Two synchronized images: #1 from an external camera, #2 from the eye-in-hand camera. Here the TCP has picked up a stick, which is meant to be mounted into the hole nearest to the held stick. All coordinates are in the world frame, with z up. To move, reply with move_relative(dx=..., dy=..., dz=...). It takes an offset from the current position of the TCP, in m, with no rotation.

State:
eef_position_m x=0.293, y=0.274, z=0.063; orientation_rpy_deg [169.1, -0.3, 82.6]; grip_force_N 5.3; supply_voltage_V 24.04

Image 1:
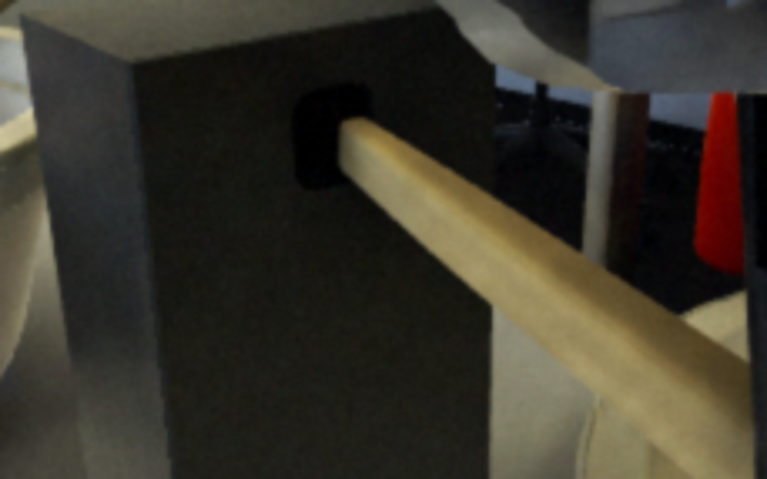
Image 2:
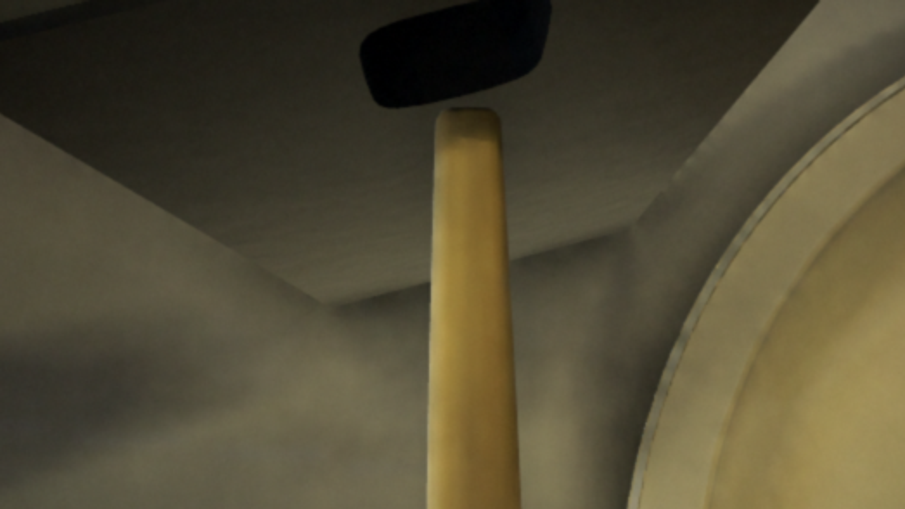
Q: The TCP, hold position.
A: move_relative(dx=0.000, dy=0.000, dz=0.000)
